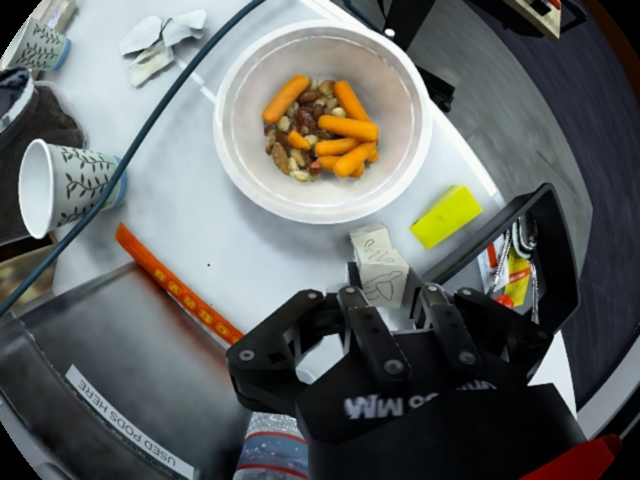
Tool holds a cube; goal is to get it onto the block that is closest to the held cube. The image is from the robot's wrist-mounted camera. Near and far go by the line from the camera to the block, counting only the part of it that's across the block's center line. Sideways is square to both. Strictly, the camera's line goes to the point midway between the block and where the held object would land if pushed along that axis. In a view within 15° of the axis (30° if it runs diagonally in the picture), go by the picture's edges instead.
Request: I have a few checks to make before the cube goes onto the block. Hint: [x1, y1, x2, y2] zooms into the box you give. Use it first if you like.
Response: [320, 190, 420, 290]
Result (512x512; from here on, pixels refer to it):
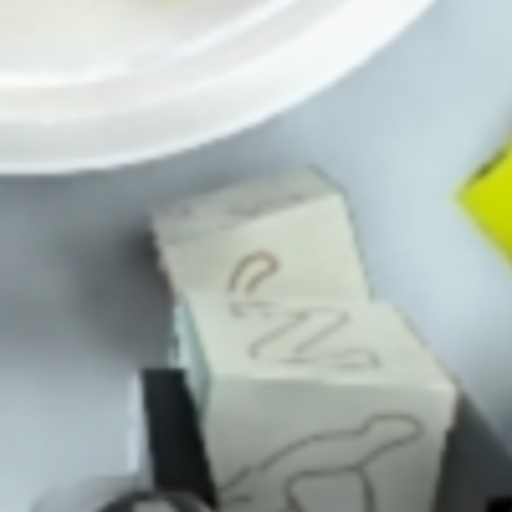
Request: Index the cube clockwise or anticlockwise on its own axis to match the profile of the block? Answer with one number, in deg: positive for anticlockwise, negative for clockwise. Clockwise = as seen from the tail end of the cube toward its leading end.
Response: 22
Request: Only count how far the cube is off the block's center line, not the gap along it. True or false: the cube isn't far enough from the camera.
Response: False
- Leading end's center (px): [274, 396]
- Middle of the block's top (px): [277, 308]
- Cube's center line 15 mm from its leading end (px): [294, 443]
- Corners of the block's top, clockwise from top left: [156, 248], [346, 189], [391, 365], [209, 423]
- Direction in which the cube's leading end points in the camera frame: [0.02, -0.30, 0.95]
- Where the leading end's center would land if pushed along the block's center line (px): [249, 346]
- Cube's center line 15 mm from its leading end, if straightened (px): [292, 434]
